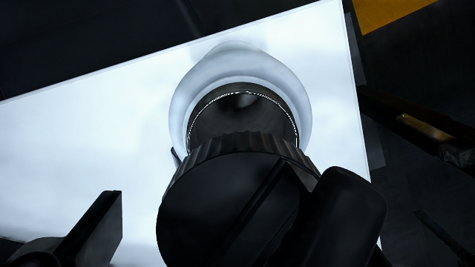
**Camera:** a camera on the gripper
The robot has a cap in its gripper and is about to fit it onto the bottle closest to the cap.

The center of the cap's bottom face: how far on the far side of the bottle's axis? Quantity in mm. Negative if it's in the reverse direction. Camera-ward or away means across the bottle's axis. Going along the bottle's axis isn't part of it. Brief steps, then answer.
Leading end at (246, 202), bottle at (242, 146)
Gap along the axis ≈ 26.8 mm
Pushed straight on, it lands at (243, 174)
Its miss has a component of 28.4 px away from the camera
Scale that way ≈ 1.75 px/mm
Offset = 28.4 / 1.75 = 16.2 mm
Answer: +16.2
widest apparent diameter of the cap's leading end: 154 px
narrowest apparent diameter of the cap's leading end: 133 px
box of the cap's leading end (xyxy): [169, 129, 323, 263]
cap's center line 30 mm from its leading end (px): (249, 250)
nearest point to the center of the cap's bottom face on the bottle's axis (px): (244, 169)
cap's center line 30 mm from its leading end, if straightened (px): (250, 250)
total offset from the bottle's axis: 16.3 mm
